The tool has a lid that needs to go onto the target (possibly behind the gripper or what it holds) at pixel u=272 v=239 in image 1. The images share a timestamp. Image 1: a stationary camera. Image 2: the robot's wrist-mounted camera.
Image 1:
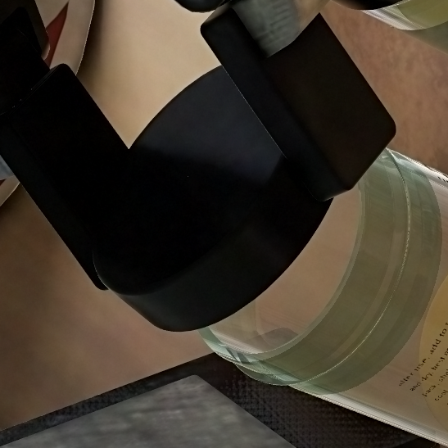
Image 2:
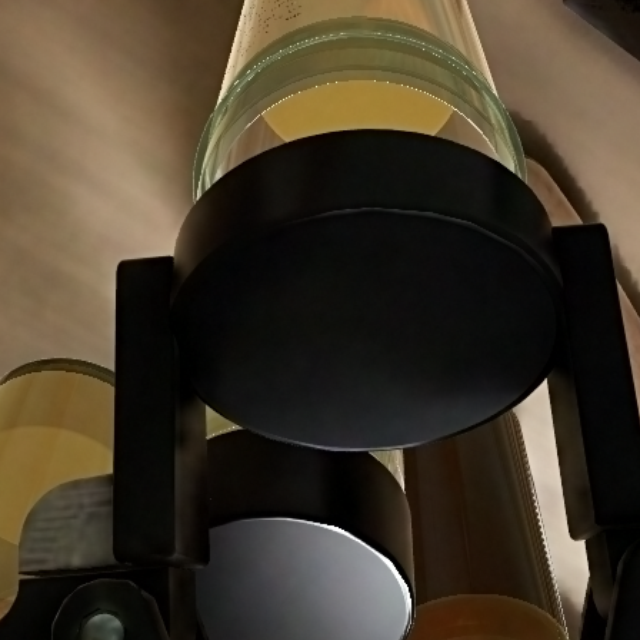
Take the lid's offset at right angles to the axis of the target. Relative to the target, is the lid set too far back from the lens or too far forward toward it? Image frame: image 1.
Too far back from the lens, 2.0 mm.
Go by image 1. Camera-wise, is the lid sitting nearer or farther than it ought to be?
farther
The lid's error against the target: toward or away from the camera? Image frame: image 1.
Away
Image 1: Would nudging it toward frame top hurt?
Yes
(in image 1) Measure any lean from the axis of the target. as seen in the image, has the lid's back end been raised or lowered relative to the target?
it's been raised.
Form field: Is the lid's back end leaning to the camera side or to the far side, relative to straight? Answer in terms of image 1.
The back end leans 9° to the far side.
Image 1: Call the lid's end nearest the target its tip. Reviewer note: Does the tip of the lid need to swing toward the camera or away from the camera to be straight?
The tip needs to swing 9° away from the camera.
